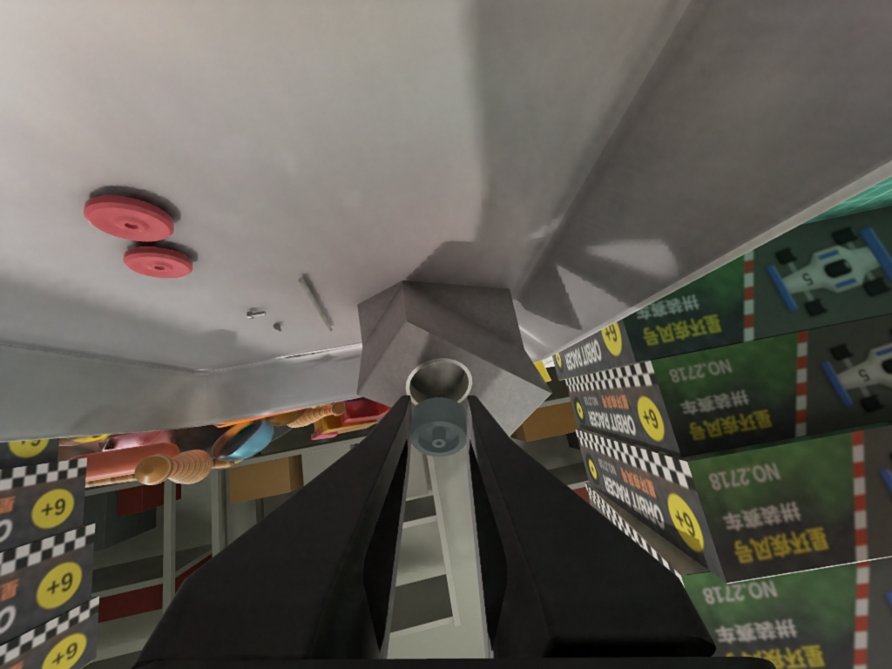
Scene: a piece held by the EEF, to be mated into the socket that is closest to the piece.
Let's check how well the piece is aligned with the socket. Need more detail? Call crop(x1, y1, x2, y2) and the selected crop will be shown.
crop(350, 310, 490, 450)
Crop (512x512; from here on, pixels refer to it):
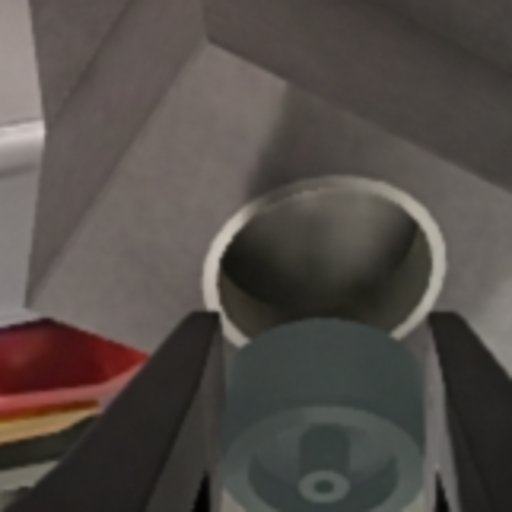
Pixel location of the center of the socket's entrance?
(325, 276)
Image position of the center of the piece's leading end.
(324, 385)
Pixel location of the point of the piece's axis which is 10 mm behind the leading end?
(324, 465)
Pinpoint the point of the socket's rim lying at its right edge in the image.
(432, 254)
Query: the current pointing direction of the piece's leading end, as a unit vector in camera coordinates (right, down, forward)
[-0.01, -0.57, 0.82]
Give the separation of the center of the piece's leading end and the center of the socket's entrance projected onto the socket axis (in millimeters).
3
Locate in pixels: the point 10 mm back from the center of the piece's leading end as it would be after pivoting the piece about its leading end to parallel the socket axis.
(338, 460)
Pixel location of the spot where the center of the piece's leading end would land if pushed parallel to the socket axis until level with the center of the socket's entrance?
(321, 366)
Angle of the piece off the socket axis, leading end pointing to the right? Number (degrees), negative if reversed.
9
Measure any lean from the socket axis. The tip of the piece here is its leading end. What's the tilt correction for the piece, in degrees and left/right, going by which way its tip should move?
9° left
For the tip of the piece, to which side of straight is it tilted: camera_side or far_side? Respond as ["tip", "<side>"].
["tip", "camera_side"]
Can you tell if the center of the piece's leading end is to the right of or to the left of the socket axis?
Left
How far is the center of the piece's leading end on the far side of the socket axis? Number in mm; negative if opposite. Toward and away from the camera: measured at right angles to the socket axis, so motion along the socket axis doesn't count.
12
